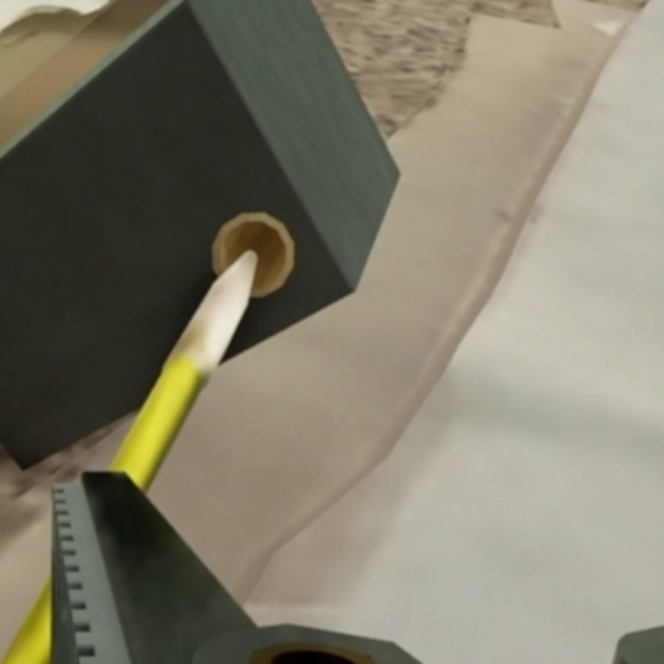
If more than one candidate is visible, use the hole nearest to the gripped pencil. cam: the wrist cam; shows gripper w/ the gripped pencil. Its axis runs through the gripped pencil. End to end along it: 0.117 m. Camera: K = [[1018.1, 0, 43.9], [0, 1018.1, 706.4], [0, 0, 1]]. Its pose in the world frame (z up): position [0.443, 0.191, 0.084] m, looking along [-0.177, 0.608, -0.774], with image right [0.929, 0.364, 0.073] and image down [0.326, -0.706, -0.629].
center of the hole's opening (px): (252, 256)
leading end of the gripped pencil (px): (250, 256)
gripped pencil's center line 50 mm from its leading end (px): (99, 531)
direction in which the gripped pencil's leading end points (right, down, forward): [0.43, -0.82, 0.38]
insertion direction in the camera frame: [0.36, -0.71, 0.61]
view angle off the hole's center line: 27°
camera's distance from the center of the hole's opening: 15.6 cm
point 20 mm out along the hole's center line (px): (214, 325)
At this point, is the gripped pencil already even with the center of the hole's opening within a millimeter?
yes
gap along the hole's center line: 1 mm
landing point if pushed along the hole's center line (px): (252, 254)
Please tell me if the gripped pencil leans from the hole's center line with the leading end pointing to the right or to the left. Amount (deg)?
0°
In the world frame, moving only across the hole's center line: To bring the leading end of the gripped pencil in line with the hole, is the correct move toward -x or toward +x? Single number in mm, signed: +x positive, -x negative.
0
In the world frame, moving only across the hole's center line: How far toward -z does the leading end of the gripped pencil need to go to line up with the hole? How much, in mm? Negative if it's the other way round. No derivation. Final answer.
0
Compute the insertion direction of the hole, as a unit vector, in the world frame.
[0.00, 1.00, 0.00]
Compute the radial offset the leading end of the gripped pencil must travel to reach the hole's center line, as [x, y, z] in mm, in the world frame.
[0.1, 0.0, -0.3]
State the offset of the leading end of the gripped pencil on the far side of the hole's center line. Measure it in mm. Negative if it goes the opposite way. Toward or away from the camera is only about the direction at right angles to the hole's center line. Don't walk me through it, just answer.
0
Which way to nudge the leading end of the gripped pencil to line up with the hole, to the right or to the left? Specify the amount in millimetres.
0 mm
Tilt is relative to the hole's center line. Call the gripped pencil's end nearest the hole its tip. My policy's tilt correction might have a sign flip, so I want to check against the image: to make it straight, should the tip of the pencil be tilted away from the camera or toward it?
The tip should be tilted away from the camera.
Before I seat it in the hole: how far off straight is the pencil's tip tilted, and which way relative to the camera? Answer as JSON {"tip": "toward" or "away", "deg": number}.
{"tip": "toward", "deg": 15}
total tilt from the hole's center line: 15°
